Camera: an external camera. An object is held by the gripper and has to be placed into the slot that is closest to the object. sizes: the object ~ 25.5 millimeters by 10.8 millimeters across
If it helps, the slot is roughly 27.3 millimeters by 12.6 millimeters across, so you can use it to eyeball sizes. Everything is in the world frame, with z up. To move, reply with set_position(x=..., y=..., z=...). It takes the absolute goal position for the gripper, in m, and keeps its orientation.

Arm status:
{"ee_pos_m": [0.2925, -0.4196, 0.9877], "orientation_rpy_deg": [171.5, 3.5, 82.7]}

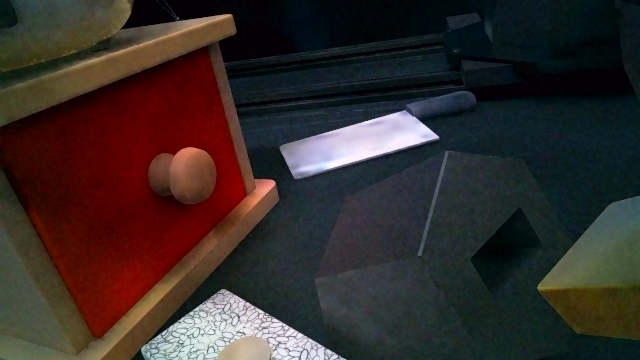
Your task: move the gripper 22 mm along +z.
set_position(x=0.2925, y=-0.4196, z=1.0097)
